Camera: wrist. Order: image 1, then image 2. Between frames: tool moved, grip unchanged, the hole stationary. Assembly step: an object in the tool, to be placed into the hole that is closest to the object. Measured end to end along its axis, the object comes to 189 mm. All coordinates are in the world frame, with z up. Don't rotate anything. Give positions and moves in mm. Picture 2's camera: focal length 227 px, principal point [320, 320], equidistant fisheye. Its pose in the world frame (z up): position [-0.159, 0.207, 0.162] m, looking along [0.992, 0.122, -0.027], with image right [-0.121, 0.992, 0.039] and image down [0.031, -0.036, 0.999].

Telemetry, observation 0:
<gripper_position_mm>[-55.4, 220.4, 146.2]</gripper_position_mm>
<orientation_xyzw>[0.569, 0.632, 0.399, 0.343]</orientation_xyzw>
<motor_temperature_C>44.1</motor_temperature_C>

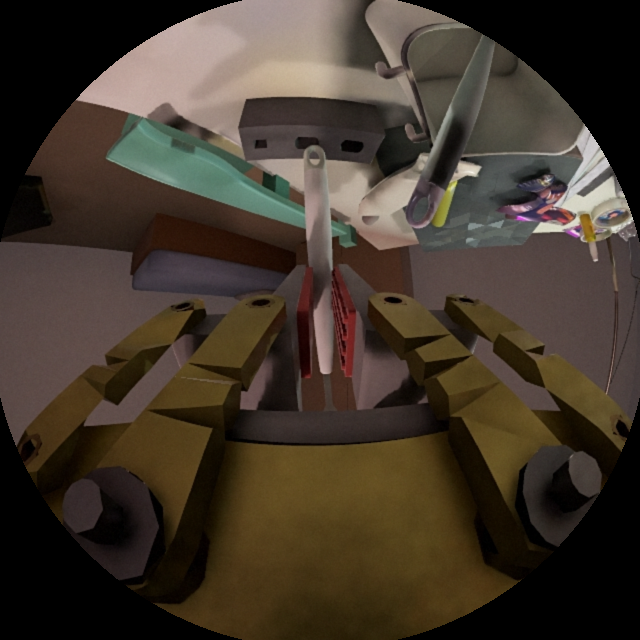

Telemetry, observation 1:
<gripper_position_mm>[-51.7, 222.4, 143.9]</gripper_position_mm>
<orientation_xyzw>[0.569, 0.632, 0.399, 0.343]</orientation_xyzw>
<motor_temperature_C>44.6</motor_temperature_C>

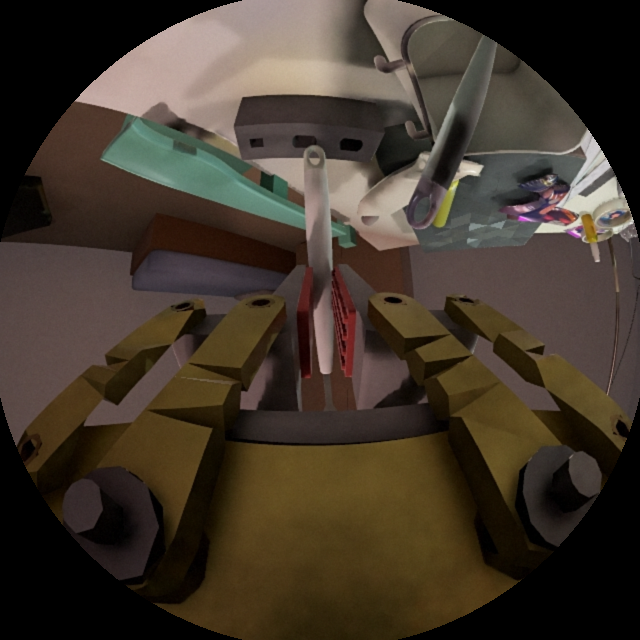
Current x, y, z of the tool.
[-51.7, 222.4, 143.9]

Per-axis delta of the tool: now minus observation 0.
[3.7, 2.0, -2.3]

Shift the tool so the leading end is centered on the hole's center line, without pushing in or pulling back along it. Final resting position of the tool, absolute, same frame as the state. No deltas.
[-47.2, 216.7, 143.9]
